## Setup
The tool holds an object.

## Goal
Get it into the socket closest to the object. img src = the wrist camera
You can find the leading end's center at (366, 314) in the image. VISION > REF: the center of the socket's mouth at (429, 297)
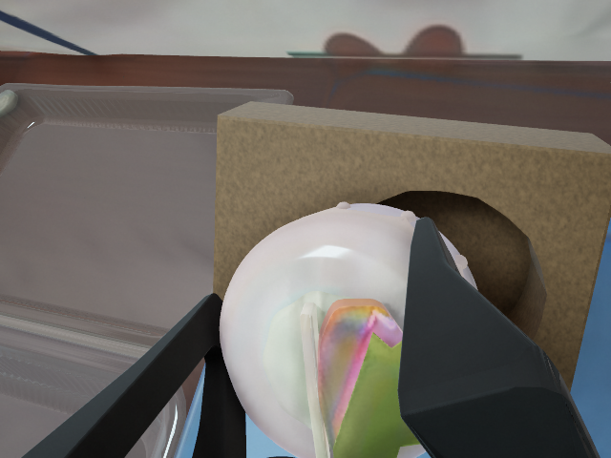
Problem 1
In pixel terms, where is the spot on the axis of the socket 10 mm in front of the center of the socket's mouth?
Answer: (429, 310)
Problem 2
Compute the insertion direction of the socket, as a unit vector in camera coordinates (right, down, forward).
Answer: [0.18, -0.30, 0.94]
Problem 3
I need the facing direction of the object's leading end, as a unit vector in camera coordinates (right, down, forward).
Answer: [0.32, -0.16, 0.93]
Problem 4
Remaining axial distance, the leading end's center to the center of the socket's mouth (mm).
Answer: 14 mm
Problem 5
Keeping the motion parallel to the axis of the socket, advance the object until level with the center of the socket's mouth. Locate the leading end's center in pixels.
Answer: (370, 295)
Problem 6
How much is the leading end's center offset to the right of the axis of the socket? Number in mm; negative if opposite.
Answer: -18
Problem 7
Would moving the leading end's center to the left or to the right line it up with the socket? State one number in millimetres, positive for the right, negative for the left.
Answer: 18
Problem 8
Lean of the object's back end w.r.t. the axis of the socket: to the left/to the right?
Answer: Left
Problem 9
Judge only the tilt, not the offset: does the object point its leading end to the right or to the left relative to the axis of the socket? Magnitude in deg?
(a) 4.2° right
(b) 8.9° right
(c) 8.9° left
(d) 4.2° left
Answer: b
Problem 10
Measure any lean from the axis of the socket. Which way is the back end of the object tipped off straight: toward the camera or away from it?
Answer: The back end is tipped toward the camera.
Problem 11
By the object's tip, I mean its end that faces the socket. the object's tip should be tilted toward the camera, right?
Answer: yes
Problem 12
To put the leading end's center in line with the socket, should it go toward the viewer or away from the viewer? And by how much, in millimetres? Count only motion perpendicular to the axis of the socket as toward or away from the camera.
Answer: Toward, 2 mm
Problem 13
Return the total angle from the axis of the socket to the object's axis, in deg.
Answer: 11.4°
